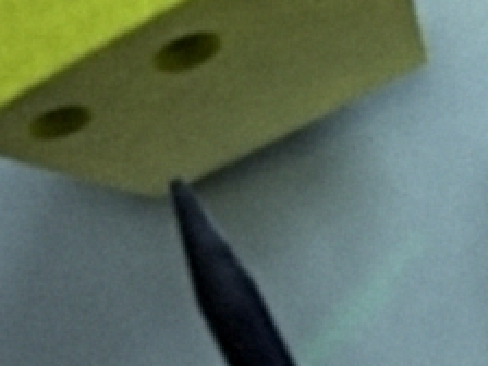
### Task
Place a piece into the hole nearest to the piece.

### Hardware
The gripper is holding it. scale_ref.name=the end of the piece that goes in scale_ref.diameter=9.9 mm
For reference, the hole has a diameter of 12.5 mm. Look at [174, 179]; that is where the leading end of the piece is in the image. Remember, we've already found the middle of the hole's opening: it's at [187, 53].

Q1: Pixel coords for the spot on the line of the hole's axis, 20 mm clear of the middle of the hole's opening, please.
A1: [230, 163]

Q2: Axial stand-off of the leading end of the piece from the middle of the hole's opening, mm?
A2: 19.3 mm

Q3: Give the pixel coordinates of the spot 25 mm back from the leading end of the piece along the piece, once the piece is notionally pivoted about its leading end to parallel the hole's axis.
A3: [239, 334]

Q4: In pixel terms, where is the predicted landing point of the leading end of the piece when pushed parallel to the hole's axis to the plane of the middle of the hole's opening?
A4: [136, 70]

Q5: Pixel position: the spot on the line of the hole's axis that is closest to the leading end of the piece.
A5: [229, 159]

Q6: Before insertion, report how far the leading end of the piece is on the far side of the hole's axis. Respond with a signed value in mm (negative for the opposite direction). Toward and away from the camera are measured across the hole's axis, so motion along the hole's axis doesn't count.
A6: -0.8

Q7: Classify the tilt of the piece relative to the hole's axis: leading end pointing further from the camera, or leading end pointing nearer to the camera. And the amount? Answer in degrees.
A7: nearer, 14°

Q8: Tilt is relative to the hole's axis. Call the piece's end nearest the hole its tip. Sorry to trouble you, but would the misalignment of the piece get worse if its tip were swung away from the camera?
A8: No

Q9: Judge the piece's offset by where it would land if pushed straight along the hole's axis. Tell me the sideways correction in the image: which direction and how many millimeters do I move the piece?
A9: Right, 8.9 mm
